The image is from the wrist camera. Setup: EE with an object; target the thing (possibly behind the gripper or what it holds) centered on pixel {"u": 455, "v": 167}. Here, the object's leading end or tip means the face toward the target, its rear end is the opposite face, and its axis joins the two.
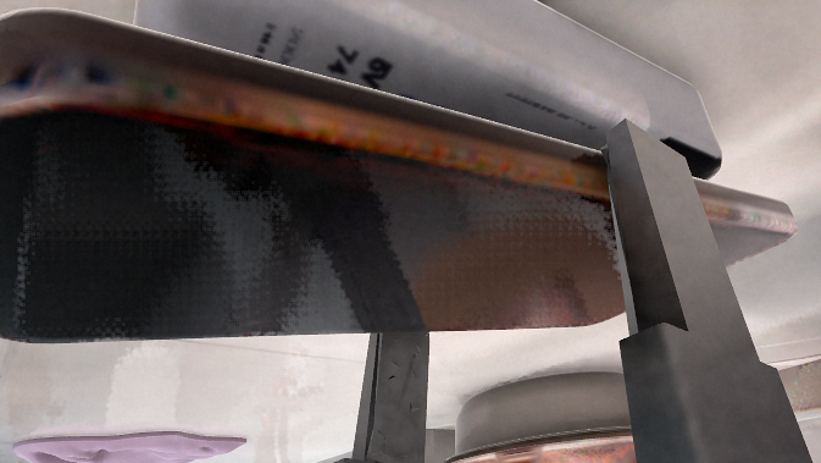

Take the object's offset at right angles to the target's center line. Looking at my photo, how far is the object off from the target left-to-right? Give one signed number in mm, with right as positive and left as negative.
+1.6 mm
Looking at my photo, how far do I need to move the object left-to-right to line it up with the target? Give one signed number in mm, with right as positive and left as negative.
-1.6 mm
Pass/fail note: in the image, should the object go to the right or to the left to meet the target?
To the left
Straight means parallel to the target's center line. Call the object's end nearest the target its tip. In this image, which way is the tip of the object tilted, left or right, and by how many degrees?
Left, 6 degrees
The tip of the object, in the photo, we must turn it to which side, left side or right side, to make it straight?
right
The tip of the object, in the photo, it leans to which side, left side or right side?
left
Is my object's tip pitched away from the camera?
No.
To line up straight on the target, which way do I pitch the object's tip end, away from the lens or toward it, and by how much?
Away from the lens, 5°
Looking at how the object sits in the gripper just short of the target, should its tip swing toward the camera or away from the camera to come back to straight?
Its tip should swing 5° away from the camera.
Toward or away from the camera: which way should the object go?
Away from the camera
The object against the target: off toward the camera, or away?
toward the camera
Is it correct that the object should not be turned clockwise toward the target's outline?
Yes
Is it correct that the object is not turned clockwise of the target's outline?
No
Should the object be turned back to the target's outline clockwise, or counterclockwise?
counterclockwise
